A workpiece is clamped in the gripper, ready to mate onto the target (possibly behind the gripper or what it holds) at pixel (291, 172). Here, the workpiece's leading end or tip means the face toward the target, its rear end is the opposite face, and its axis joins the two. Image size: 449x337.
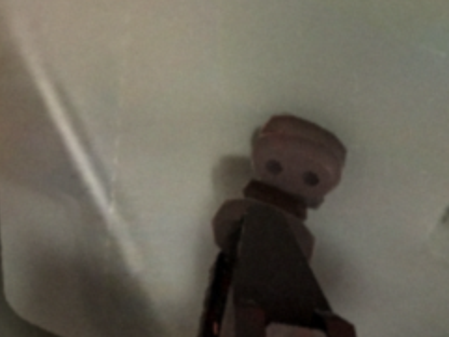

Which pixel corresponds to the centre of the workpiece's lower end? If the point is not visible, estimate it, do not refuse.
[267, 225]
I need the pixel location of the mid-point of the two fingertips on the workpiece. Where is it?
[252, 226]
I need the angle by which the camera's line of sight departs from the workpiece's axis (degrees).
44
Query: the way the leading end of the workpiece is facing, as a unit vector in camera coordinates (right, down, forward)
[0.29, -0.47, 0.83]
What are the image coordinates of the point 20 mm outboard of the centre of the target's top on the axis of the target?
[263, 228]
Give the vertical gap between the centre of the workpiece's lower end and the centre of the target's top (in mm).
18.6
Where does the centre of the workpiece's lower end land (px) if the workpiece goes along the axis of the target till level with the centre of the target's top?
[292, 173]
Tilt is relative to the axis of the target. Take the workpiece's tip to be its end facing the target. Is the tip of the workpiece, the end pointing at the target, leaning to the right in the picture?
No
